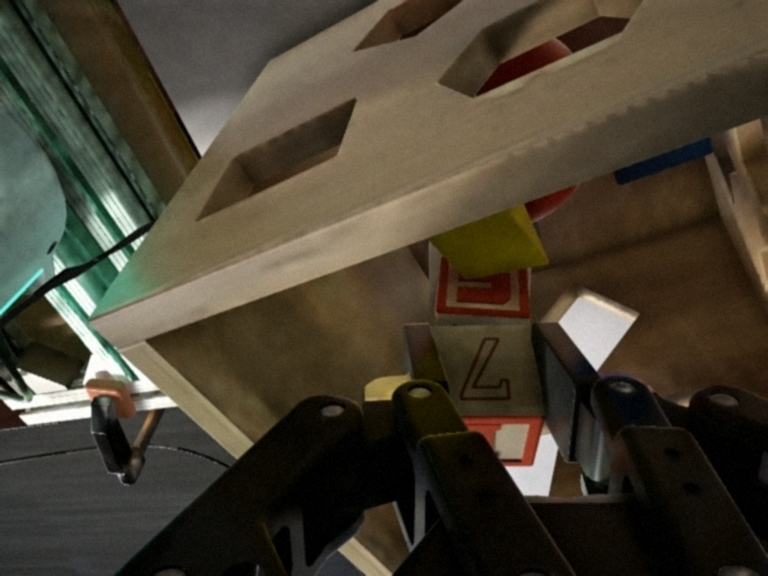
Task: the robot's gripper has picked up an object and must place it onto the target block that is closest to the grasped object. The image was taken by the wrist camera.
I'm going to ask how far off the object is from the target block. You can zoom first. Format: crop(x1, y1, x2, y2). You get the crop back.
crop(350, 230, 620, 500)
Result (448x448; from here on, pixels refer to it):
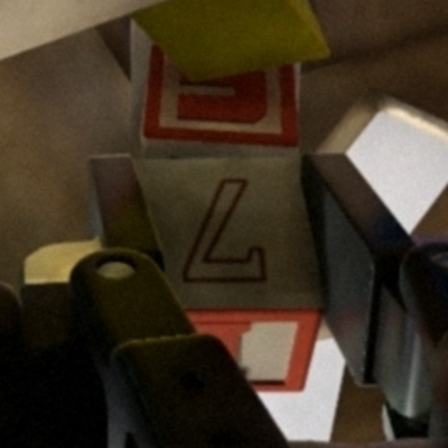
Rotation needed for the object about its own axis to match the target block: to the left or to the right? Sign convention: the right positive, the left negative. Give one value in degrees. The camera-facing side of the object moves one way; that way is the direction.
1
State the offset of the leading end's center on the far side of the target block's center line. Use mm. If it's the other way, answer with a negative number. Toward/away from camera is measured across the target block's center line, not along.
-9.9
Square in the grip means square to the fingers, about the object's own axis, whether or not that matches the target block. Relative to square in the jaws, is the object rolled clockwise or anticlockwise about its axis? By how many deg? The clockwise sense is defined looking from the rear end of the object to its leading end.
5 degrees anticlockwise
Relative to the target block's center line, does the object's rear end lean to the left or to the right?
Right
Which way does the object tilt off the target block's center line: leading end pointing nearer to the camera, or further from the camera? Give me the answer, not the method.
Nearer
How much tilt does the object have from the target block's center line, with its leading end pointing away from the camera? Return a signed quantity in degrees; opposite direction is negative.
-9
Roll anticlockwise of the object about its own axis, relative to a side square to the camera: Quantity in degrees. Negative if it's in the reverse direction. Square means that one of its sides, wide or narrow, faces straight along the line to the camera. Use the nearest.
-5
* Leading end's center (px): x=211, y=204
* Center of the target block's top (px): x=215, y=196
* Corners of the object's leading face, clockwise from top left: x=128, y=156, x=303, y=153, x=286, y=247, x=131, y=248
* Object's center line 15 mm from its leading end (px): x=216, y=275
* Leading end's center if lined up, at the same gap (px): x=214, y=240
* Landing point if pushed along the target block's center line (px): x=213, y=160
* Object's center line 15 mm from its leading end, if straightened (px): x=209, y=267
